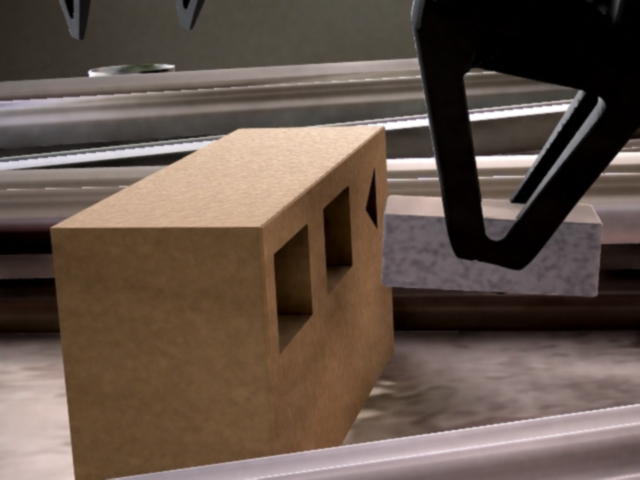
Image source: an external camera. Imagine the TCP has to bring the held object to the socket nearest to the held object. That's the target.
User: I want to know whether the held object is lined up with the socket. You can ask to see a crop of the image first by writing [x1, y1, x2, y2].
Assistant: [210, 0, 590, 380]
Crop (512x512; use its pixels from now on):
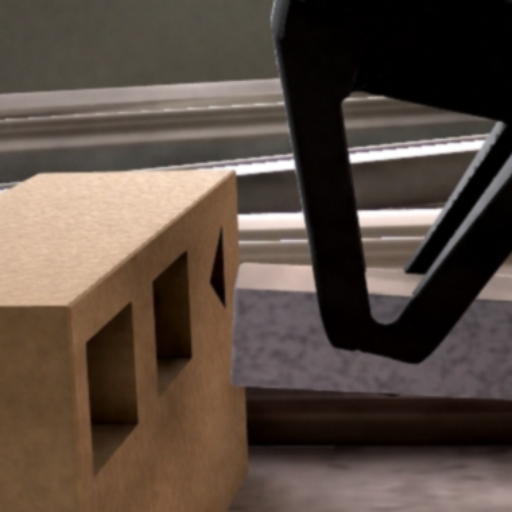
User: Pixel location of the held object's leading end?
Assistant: (235, 322)
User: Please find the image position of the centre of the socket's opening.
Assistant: (173, 321)
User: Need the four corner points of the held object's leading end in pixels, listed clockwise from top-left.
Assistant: (240, 262), (236, 353), (230, 386), (233, 288)
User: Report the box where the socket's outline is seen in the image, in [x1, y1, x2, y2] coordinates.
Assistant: [152, 249, 192, 398]
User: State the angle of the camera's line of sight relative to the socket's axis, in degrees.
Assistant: 78°
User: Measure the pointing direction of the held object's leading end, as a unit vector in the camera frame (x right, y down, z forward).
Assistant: [-1.00, -0.05, 0.08]
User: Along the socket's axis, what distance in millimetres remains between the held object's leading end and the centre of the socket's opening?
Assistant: 13.2 mm
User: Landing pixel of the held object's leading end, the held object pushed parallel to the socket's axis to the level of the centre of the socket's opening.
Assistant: (173, 322)
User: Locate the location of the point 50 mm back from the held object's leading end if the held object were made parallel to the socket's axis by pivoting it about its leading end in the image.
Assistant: (479, 321)
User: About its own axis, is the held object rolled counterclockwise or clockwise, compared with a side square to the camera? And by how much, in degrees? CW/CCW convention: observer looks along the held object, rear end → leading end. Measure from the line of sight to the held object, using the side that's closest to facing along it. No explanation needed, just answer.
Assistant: Counterclockwise, 12°
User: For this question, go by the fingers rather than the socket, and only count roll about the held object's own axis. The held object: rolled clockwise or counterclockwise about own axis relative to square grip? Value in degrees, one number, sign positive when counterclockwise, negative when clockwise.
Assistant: -1
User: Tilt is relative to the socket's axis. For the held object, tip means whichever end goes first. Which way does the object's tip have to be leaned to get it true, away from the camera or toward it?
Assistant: Away
